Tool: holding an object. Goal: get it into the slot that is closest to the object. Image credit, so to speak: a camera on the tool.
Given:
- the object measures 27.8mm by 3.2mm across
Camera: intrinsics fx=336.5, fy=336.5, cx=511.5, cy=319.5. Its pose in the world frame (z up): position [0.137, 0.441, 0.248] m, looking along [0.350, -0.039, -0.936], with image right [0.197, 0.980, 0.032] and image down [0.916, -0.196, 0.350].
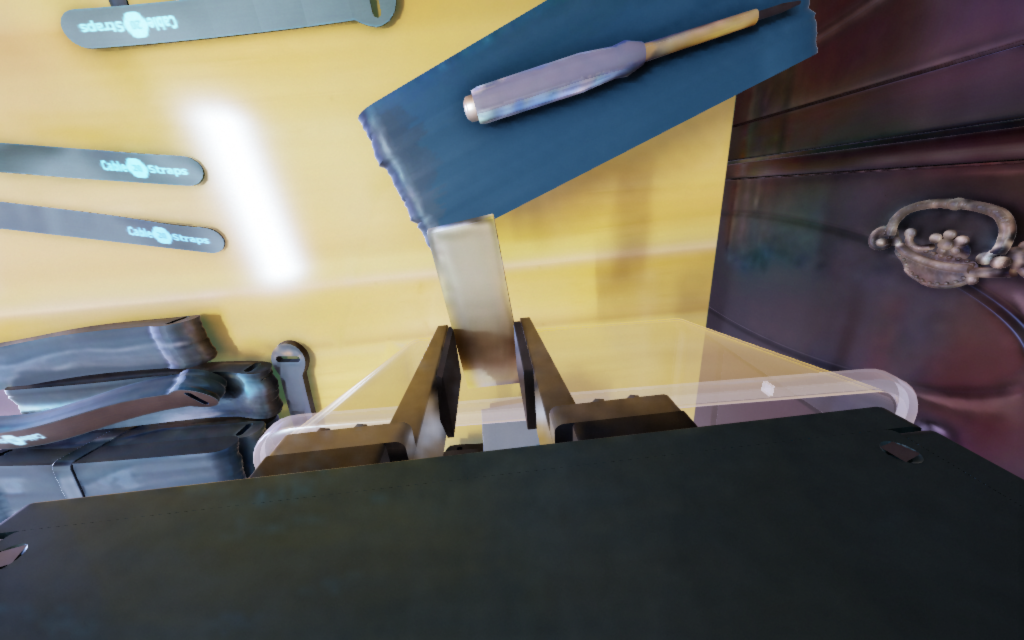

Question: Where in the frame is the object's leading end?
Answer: [496, 384]
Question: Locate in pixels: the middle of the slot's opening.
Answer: [517, 453]
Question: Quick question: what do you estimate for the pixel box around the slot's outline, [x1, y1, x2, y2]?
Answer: [493, 443, 541, 463]
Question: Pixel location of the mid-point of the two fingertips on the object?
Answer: [487, 348]
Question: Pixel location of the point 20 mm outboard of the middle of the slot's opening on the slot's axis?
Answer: [512, 441]
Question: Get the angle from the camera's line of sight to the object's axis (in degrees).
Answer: 38°
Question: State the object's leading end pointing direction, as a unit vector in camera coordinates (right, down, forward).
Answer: [0.11, 0.74, 0.66]
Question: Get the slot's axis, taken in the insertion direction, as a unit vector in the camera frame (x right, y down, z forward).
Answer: [0.16, 0.67, 0.72]
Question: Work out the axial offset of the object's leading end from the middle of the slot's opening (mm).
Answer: 93 mm
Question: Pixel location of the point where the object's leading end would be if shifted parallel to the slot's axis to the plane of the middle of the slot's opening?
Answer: [523, 456]
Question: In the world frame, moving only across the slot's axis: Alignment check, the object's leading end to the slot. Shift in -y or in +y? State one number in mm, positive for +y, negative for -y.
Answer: -4
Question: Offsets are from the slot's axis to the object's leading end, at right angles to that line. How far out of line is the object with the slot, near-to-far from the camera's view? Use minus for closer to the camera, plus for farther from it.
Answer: -3 mm
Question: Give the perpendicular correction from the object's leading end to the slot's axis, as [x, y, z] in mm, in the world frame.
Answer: [-1.1, -3.9, -2.3]
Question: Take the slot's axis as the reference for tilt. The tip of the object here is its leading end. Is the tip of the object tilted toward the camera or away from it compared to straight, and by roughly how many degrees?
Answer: Toward the camera, 4°
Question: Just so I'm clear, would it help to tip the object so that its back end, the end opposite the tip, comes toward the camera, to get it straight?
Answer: Yes
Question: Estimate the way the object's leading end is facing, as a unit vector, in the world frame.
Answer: [0.93, -0.06, -0.36]
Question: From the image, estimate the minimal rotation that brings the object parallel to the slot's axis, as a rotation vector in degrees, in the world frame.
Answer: [2, 5, 3]
